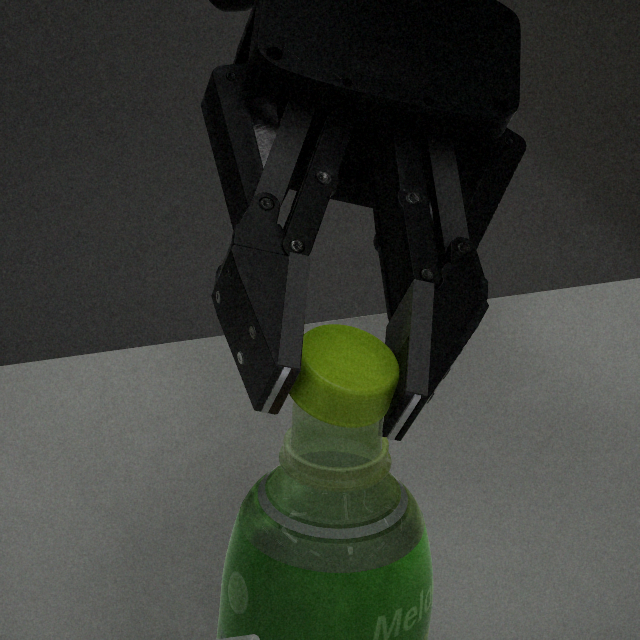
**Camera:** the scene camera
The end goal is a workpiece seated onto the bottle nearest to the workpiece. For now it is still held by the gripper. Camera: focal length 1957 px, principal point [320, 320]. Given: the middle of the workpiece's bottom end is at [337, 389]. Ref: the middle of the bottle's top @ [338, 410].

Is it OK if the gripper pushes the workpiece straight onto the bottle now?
Not yet. Tilt the workpiece's top 13° left and 10° away from the camera, pivoting on its lower end. Move the workpiece 1 mm right. Then slide it straight on.
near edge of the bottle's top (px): [336, 434]
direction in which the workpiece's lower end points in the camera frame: [-0.26, 0.75, 0.61]
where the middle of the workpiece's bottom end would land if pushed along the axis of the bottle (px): [336, 410]
